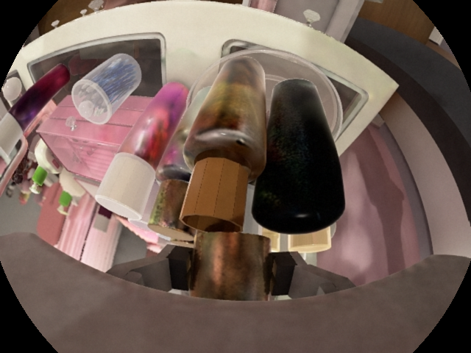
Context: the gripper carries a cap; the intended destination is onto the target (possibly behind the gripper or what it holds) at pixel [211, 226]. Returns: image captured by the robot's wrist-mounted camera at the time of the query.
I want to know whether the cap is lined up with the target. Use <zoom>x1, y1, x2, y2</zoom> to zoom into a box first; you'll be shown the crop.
<zoom>150, 180, 320, 350</zoom>
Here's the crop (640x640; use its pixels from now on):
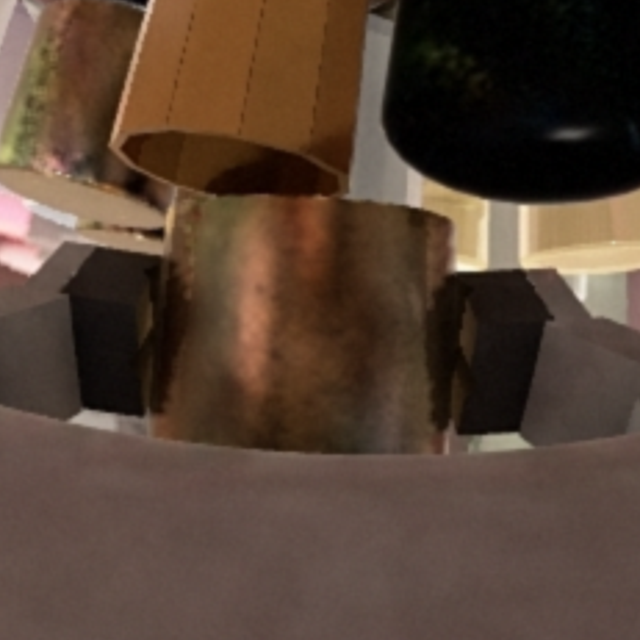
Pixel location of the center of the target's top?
[229, 173]
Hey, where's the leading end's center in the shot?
[312, 225]
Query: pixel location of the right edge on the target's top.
[352, 191]
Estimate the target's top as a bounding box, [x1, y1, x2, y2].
[111, 127, 350, 206]
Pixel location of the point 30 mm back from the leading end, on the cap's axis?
[299, 437]
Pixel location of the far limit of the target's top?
[232, 201]
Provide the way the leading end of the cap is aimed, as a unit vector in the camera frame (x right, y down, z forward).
[0.05, -0.86, 0.52]
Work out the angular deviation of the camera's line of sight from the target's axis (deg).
75°
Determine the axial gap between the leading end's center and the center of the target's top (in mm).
5 mm
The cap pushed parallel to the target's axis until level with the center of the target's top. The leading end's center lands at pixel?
[316, 190]
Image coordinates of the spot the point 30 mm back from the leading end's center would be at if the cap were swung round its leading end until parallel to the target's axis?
[286, 436]
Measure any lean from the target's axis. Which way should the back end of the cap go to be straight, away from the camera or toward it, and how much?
Toward the camera, 2 degrees.
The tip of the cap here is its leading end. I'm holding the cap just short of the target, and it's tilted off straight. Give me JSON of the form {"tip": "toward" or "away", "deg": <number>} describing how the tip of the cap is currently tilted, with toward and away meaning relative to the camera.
{"tip": "toward", "deg": 2}
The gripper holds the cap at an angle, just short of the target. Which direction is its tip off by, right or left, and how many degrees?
Left, 3 degrees
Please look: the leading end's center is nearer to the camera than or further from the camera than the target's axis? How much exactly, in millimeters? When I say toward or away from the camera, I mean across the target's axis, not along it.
further, 2 mm
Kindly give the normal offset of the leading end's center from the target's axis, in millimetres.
13 mm
